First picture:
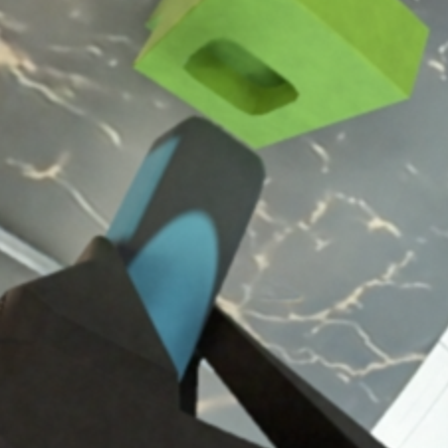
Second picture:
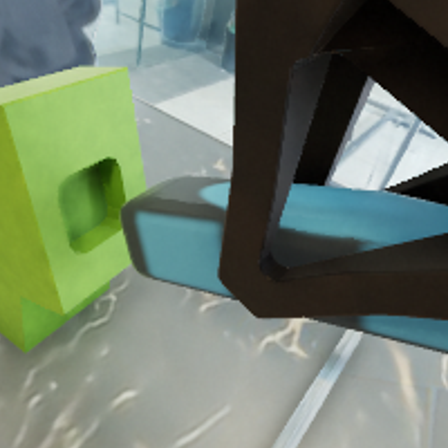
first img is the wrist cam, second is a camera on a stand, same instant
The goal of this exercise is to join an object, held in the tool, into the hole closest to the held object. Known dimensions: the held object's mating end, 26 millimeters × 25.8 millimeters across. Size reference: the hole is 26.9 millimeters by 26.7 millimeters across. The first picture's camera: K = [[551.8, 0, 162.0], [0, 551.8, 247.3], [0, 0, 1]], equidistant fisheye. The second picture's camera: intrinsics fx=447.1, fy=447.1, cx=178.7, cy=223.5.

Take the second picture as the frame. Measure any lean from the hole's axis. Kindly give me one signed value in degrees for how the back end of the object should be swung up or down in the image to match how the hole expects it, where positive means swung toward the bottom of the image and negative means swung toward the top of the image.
+4°

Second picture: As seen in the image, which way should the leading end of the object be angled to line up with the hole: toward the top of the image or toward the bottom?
top

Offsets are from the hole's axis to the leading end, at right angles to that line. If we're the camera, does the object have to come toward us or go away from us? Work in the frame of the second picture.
toward us

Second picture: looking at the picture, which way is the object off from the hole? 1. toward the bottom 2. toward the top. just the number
1

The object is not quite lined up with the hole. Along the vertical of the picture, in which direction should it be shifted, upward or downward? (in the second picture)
Upward

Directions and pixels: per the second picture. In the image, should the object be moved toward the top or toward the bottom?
Top

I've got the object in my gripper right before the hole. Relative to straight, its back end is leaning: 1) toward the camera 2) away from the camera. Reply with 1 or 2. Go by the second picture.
1

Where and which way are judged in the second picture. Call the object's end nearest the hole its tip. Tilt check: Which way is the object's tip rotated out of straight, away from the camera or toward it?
The tip is rotated 4° away from the camera.

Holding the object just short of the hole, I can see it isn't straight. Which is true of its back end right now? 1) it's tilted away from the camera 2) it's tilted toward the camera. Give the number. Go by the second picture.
2
